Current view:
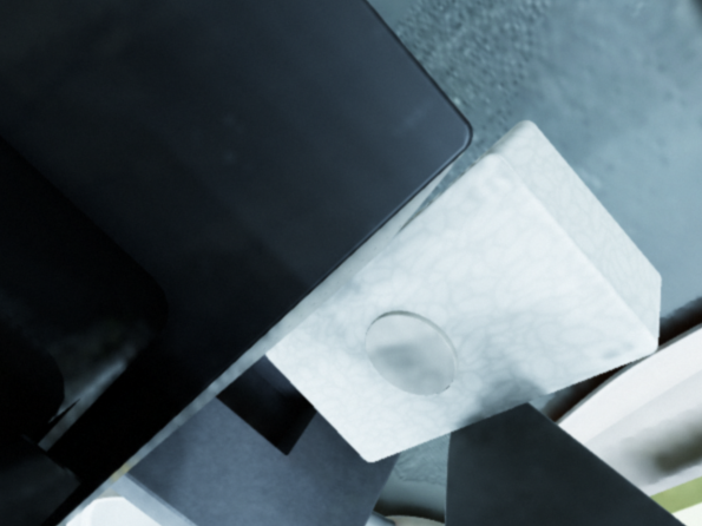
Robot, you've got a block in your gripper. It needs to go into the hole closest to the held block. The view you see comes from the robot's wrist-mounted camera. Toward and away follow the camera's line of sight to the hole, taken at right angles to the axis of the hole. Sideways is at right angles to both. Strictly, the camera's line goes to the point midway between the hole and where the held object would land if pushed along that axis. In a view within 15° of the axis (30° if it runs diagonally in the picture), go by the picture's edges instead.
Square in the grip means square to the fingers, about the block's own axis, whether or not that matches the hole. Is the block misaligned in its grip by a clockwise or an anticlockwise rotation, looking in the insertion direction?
Clockwise
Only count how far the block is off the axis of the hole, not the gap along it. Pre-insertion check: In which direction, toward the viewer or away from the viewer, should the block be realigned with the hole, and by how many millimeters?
Toward the viewer, 3.4 mm
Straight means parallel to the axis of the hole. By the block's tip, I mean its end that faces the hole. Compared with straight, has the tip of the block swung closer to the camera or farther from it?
closer
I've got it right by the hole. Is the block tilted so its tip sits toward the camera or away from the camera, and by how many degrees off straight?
Tip toward the camera, 6°
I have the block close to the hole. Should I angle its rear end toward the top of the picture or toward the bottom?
Bottom
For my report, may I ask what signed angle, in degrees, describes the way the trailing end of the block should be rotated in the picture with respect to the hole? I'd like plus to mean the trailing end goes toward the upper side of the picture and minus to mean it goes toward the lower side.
-3°
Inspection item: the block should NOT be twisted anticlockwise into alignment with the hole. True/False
False
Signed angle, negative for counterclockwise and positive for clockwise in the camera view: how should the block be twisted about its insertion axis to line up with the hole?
-7°
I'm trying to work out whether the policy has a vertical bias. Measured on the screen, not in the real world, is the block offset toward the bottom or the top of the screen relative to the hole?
Bottom
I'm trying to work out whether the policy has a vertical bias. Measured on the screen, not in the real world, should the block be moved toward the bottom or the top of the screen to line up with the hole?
Top
